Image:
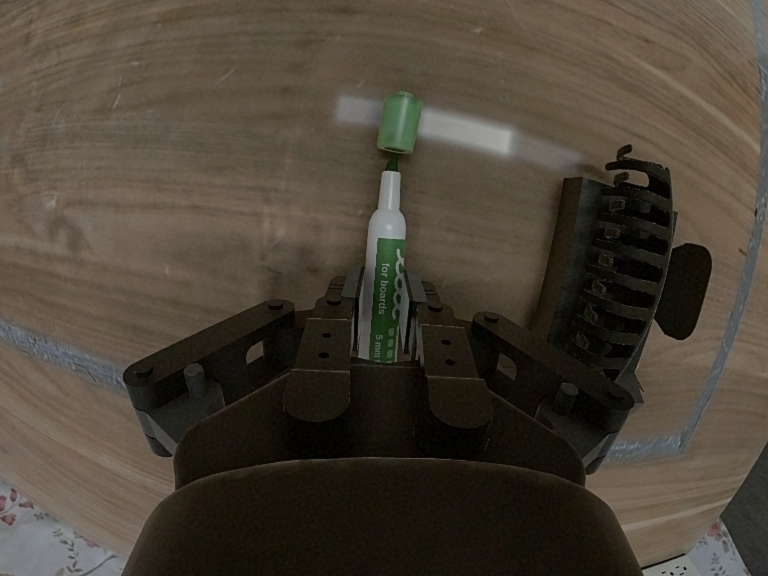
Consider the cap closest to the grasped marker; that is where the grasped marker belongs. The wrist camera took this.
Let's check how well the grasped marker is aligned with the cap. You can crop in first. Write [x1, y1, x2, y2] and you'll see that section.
[330, 140, 430, 240]
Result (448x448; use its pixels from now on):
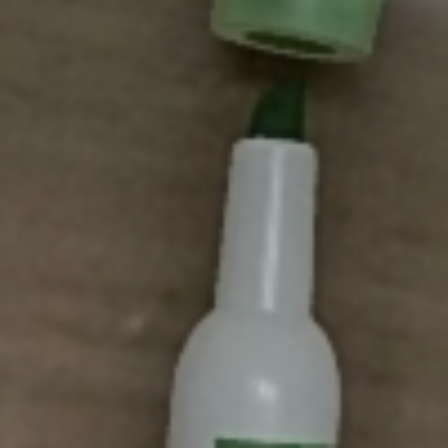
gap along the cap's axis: 3.7 mm

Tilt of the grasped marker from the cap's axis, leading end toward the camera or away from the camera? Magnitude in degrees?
away, 4 degrees

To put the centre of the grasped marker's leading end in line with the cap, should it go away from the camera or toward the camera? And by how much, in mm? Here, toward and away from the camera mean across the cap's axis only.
Unclear from this view: probably between 3.0 mm toward and 10.0 mm away. A closer look or another angle would help.

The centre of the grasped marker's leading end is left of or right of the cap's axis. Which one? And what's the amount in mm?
right, 0.5 mm

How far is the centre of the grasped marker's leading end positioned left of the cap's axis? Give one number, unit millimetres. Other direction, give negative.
-0.5
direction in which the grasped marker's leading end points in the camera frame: [0.07, -0.98, -0.17]
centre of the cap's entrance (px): (289, 43)

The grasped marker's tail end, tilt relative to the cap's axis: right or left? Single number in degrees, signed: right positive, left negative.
6

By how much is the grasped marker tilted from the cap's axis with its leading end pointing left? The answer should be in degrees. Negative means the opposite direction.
6
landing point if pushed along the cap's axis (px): (295, 41)
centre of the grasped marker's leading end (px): (288, 78)
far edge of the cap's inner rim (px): (288, 50)
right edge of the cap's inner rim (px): (338, 52)
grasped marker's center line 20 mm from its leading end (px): (273, 282)
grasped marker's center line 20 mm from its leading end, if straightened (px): (251, 280)
